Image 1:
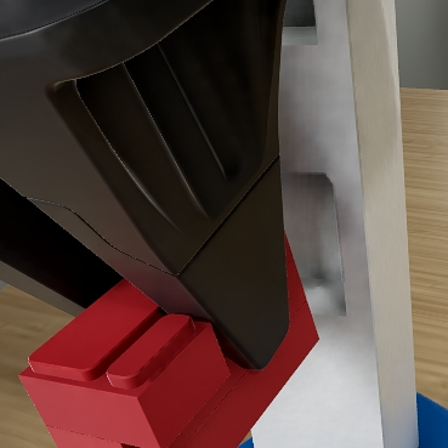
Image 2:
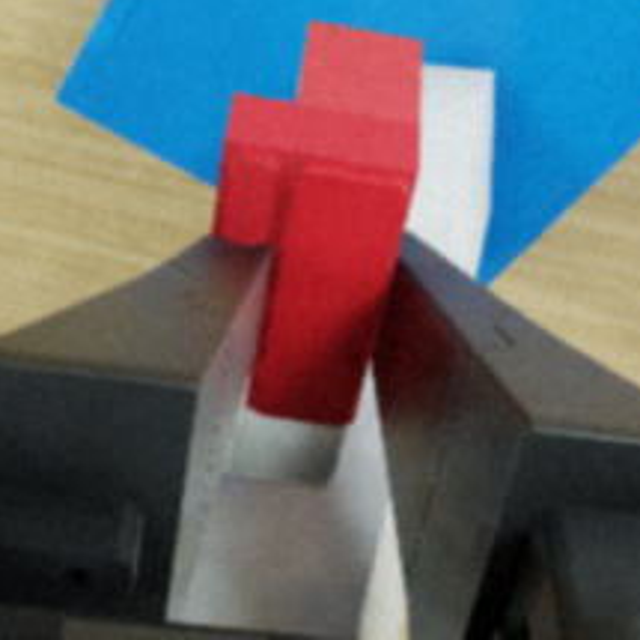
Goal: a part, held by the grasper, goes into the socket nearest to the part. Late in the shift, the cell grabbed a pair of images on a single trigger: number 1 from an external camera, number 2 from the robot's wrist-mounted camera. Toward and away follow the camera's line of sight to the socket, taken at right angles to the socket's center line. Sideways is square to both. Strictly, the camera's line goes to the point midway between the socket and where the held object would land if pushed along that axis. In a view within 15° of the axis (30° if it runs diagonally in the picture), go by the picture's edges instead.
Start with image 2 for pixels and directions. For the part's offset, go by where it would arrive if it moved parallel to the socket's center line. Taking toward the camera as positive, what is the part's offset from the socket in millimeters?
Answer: 0.8 mm

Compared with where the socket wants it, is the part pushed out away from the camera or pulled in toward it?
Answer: Pulled in

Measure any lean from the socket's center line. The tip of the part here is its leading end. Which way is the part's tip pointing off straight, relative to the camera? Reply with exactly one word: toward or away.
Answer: away

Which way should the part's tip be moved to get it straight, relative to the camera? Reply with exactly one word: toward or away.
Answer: toward

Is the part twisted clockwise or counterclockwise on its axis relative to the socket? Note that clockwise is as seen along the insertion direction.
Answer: counterclockwise

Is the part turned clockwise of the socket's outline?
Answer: No.

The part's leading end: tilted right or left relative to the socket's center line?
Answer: left

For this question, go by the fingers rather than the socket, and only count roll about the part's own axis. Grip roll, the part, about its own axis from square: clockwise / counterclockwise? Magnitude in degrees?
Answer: clockwise, 2°

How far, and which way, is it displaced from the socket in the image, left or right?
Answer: 2.5 mm right
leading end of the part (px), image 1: (265, 272)
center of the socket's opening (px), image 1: (295, 245)
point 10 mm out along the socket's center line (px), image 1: (279, 272)
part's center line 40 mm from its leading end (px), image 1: (128, 415)
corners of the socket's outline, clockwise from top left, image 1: (239, 169), (331, 172), (346, 316), (263, 309)
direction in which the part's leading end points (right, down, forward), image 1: [0.44, -0.48, 0.76]
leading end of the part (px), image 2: (306, 348)
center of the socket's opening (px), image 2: (294, 393)
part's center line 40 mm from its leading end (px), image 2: (350, 142)
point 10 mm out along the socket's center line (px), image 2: (290, 348)
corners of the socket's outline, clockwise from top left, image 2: (264, 309), (376, 323), (329, 488), (203, 470)
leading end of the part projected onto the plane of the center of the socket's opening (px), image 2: (310, 395)
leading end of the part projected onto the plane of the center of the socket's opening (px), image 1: (283, 245)

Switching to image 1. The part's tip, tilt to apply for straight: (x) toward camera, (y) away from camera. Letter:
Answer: y

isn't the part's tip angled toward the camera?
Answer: yes
